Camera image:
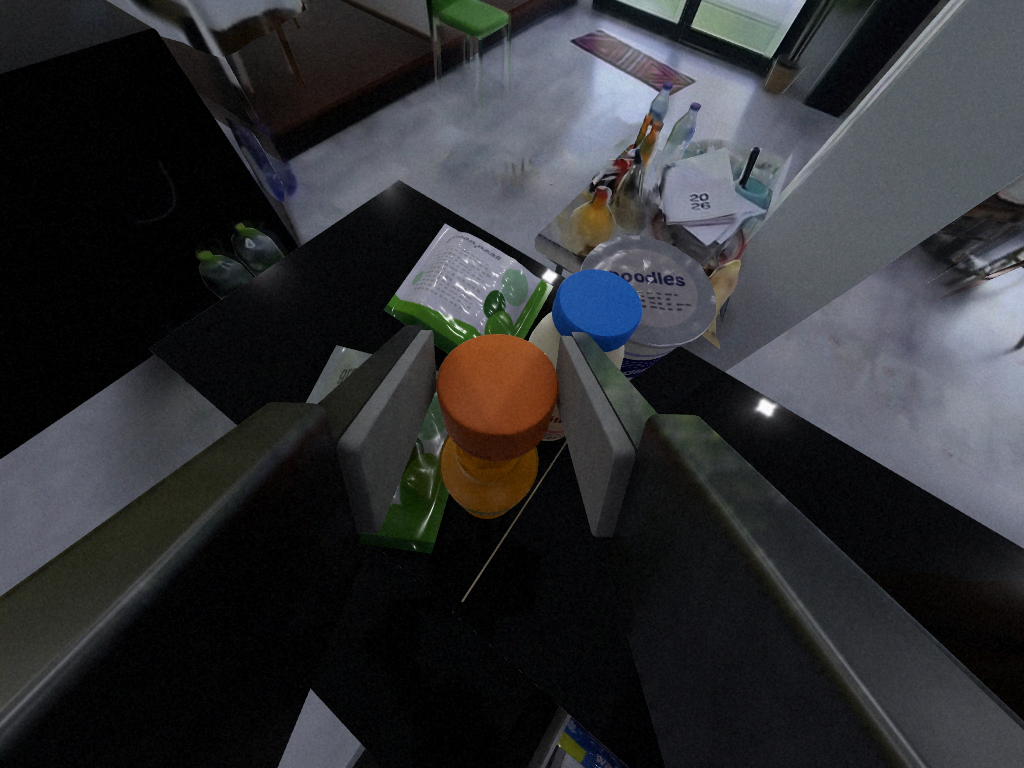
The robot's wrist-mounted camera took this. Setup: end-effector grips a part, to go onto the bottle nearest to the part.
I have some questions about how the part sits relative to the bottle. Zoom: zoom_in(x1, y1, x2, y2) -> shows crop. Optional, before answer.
zoom_in(400, 310, 610, 520)
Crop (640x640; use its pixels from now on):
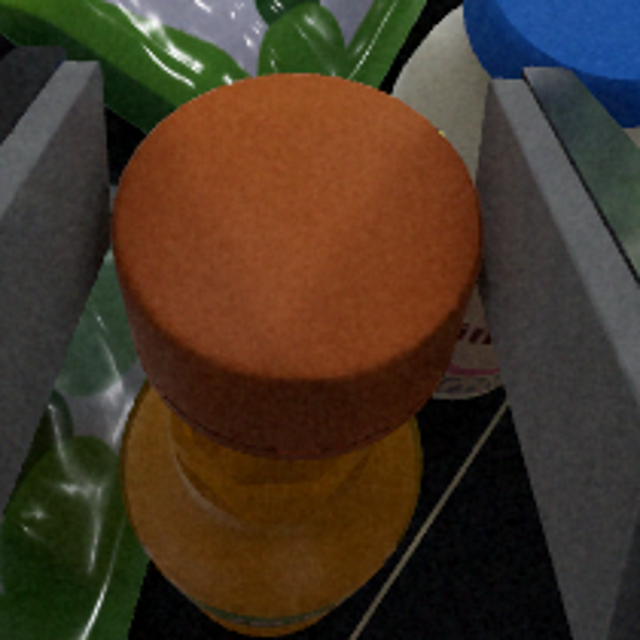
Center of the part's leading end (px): (296,305)
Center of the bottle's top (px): (275,392)
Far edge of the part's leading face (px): (305,172)
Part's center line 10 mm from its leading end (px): (298,254)
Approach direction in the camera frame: [-0.07, 0.41, 0.91]
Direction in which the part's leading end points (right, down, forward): [-0.06, 0.53, 0.84]
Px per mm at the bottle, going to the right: 8.1
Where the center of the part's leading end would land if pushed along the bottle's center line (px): (289,377)
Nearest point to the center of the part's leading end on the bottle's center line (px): (279,323)
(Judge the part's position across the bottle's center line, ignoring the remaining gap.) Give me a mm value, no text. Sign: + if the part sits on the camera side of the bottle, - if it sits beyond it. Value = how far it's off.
-2.0
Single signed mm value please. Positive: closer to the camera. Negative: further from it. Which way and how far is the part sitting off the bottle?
-2.0
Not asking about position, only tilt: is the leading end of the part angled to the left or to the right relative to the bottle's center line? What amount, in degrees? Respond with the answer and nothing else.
1° right
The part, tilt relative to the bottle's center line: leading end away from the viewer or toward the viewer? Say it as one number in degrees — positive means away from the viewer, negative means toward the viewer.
-8
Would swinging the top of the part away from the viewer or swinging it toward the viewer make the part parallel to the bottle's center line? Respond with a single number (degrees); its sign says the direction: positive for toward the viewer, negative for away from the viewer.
8
